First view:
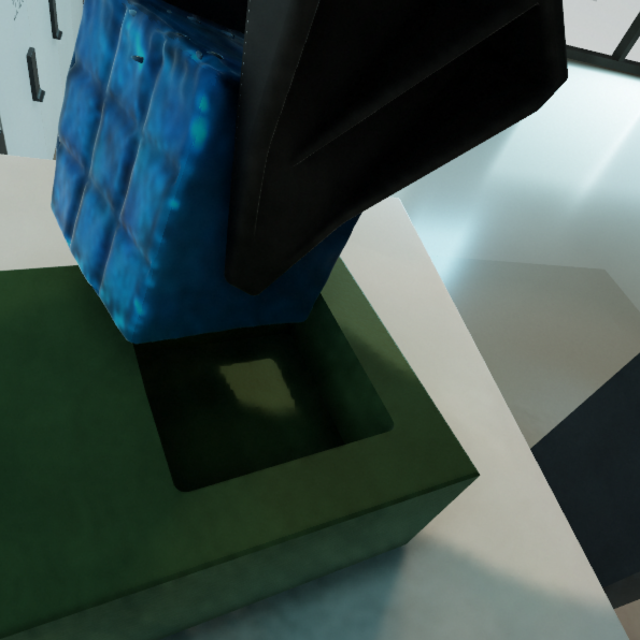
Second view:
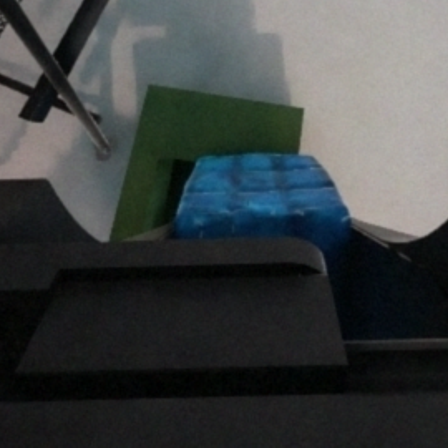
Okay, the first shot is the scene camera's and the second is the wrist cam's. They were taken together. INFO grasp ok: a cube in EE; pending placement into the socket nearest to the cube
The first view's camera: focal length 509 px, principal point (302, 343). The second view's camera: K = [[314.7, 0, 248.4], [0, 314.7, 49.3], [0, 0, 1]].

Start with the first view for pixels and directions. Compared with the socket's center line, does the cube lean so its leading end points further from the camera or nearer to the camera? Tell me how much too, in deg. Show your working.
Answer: If it were straight, the cube would be seen about 49° from end-on
It's seen about 61° from end-on
Its rear end leans 61 - 49 = 12° further from the camera, so its leading end points nearer to the camera
Final answer: Nearer, 12°
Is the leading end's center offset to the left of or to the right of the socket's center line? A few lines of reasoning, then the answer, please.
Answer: Leading end at (180, 269), socket at (255, 360)
Gap along the axis ≈ 10.9 mm
Pushed straight in, it lands at (178, 295)
Its miss has a component of 87.0 px to the left
Scale that way ≈ 3.4 px/mm
Offset = 87.0 / 3.4 = 25.6 mm
Final answer: Left
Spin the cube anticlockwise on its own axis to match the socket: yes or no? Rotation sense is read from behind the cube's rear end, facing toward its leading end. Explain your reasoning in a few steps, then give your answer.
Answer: Across its leading end, its midline runs from (78, 267) to (258, 270)
Matched to the socket, that would run from (73, 255) to (265, 279)
So it's rolled about 10° anticlockwise
Final answer: No
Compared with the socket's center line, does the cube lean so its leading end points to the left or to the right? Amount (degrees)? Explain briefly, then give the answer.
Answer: Leading end at (180, 269)
30 mm back along its center line: (212, 174)
If it were straight, that would be at (188, 178)
The difference has a component of 21.2 px to the right
At about 4.03 px/mm, that's 21.2 / 4.03 = 5.3 mm
Its rear end leans asin(5.3 / 30) = 10° that way, so its leading end points to the left
Final answer: Left, 10°
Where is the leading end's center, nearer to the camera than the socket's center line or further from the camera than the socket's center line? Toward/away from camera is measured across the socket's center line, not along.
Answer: Further
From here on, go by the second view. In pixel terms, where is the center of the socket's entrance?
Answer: (202, 226)
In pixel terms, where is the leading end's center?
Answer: (258, 210)
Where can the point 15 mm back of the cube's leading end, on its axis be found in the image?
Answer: (259, 226)
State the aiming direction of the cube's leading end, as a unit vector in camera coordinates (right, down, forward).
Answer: [0.00, 0.03, 1.00]
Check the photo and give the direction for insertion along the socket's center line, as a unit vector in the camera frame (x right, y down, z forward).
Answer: [0.09, 0.29, 0.95]
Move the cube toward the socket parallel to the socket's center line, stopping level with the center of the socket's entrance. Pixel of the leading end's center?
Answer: (259, 206)
